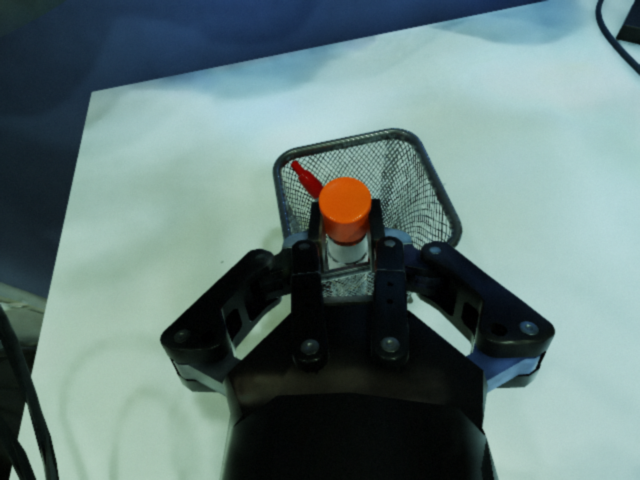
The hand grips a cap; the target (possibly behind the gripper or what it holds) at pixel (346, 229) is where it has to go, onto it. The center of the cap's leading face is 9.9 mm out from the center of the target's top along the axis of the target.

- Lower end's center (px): (346, 220)
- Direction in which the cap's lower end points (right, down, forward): [0.09, 0.38, 0.92]
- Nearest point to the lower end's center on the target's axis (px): (346, 219)
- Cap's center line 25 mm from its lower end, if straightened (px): (345, 191)
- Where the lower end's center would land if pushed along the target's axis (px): (346, 230)
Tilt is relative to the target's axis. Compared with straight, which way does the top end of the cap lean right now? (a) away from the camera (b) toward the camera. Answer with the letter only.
b
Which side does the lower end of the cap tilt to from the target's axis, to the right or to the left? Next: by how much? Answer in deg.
Right, 1°
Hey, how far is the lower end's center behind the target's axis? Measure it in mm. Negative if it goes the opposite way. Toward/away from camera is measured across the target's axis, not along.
-0.5
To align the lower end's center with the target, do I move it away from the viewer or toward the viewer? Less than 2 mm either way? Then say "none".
none
